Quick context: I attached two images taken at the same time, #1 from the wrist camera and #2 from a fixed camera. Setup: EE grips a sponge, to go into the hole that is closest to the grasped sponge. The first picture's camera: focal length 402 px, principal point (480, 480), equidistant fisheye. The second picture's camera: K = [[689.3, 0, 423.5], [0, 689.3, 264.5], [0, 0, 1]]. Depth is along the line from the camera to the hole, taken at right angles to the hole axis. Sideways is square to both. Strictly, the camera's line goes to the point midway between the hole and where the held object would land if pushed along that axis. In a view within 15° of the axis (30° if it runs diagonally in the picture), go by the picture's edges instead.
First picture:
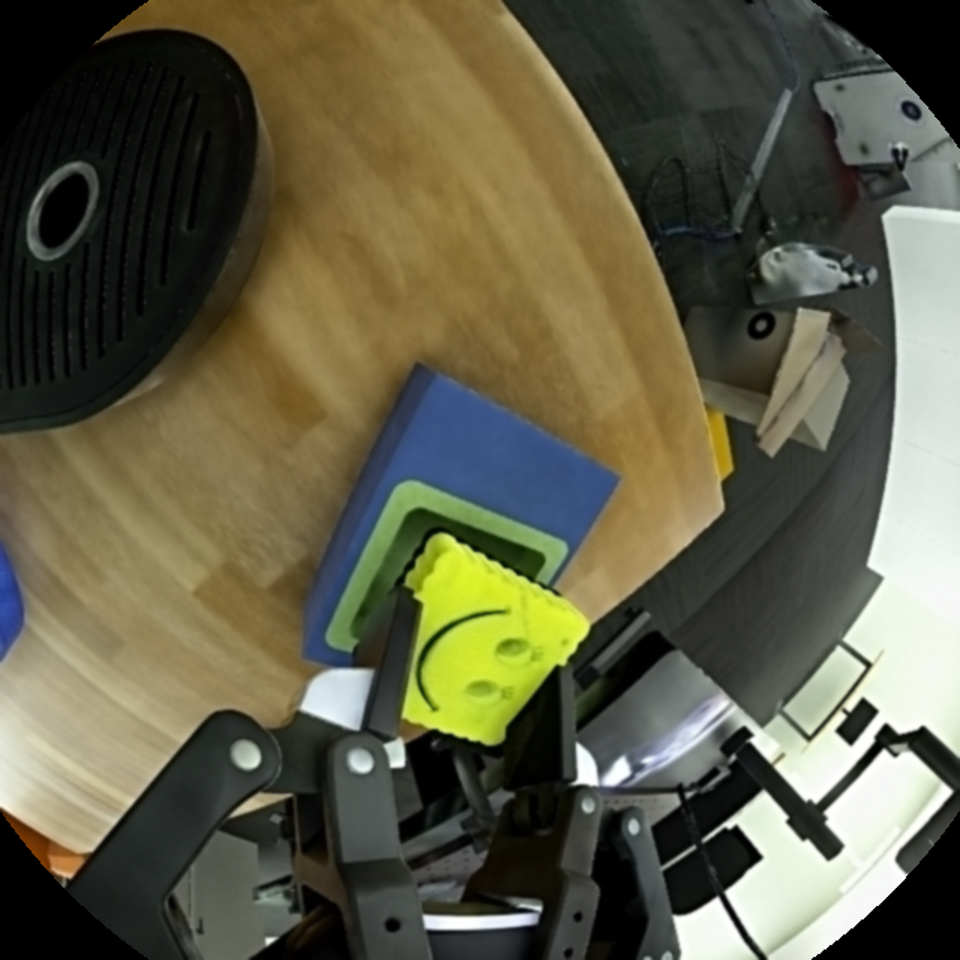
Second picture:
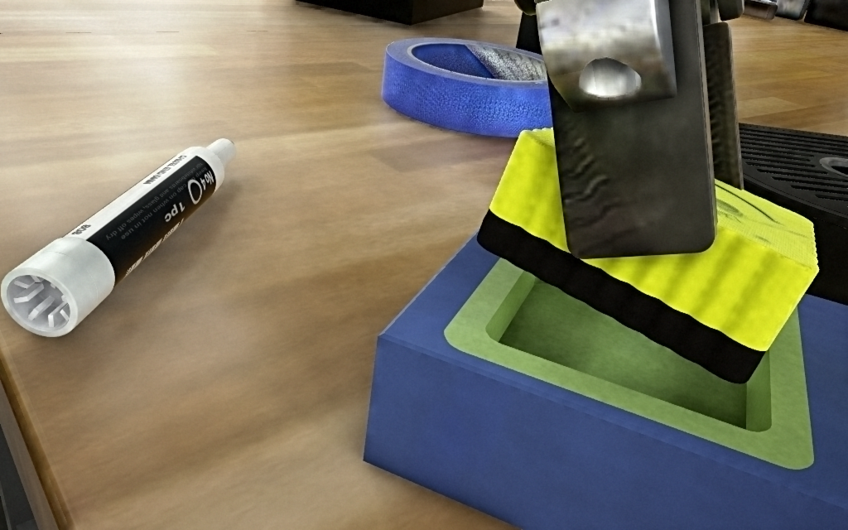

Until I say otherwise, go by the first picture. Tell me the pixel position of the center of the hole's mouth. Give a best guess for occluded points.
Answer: (448, 598)

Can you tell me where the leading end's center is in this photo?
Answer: (458, 627)

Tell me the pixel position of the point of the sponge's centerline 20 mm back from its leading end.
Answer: (474, 663)

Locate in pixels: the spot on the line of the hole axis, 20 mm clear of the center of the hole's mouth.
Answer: (466, 640)

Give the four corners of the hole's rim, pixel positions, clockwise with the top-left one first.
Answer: (411, 503), (550, 555), (476, 663), (344, 636)

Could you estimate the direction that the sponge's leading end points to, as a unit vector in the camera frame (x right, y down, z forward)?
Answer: [-0.26, -0.16, 0.95]

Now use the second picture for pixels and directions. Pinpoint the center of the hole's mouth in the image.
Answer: (637, 316)

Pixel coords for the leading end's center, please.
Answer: (628, 278)

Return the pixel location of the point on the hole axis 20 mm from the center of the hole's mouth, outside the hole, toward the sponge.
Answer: (666, 229)

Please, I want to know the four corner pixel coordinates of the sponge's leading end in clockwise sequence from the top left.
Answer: (467, 241), (553, 204), (760, 307), (744, 393)

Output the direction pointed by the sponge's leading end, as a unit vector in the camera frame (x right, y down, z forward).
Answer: [-0.34, 0.86, 0.39]

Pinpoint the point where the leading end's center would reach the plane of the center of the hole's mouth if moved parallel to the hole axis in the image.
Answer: (615, 317)

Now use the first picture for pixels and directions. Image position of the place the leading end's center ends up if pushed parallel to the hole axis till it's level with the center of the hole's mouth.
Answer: (451, 609)

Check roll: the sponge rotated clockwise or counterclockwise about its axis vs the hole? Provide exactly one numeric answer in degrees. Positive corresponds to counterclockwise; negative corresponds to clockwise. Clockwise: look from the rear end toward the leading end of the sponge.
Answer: -7

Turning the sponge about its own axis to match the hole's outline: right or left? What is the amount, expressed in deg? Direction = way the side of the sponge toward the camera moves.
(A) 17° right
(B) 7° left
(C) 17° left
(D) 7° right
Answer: B

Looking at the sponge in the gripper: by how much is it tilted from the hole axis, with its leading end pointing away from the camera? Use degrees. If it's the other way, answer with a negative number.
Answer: 13

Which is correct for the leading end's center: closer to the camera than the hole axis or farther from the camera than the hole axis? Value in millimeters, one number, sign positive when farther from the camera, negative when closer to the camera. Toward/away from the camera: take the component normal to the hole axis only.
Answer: 5.0

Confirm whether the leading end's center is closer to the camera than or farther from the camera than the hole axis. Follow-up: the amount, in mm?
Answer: Farther, 5.0 mm

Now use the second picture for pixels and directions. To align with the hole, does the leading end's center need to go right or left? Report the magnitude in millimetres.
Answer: Right, 4.0 mm

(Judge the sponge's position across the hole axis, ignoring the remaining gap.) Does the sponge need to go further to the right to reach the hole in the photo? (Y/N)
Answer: Y

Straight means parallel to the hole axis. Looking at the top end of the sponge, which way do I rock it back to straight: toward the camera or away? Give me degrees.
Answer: Toward the camera, 9°
